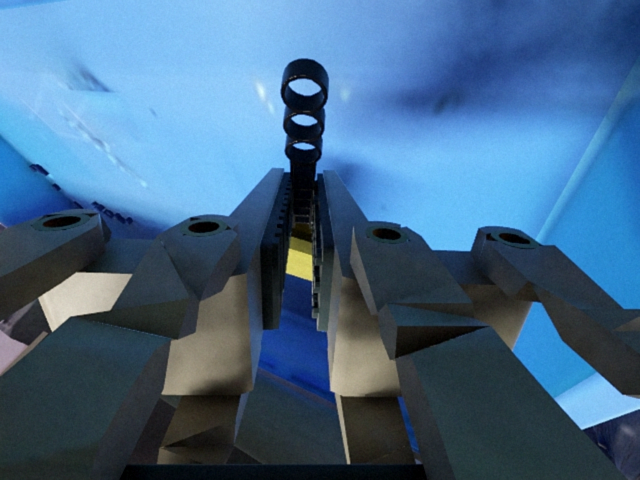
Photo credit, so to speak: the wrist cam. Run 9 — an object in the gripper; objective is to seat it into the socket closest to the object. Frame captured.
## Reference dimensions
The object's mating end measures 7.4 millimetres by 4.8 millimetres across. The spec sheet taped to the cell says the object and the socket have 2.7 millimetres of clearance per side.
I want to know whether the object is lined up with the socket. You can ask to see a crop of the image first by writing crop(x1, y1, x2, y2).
crop(250, 160, 350, 260)
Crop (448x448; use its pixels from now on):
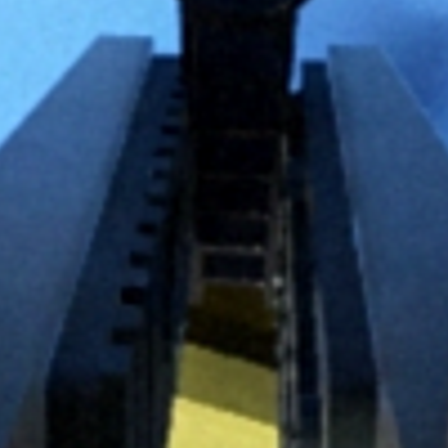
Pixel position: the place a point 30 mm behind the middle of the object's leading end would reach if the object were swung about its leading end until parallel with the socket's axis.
(238, 108)
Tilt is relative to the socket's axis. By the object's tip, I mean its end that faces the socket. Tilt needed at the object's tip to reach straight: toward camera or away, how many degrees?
Away, 2°
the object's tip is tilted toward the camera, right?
yes
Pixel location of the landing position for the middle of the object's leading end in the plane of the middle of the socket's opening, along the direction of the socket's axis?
(234, 297)
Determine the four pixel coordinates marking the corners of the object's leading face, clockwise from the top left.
(195, 254), (277, 260), (274, 309), (190, 302)
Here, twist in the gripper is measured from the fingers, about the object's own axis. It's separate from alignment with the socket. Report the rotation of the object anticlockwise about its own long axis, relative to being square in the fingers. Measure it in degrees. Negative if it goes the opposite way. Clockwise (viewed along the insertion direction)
-2
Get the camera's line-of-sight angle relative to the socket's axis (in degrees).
22°
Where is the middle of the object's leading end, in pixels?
(234, 281)
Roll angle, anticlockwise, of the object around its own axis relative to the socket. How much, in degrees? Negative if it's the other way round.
14
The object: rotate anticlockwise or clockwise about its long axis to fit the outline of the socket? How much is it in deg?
Clockwise, 14°
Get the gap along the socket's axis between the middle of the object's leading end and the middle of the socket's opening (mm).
3.6 mm
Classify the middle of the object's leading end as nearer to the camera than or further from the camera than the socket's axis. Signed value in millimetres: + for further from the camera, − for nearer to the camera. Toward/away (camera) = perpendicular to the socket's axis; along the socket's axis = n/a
0.5
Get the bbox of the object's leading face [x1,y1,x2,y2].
[190, 254, 277, 309]
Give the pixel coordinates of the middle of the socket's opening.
(230, 302)
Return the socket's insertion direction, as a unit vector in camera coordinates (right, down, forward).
[-0.06, 0.34, 0.94]
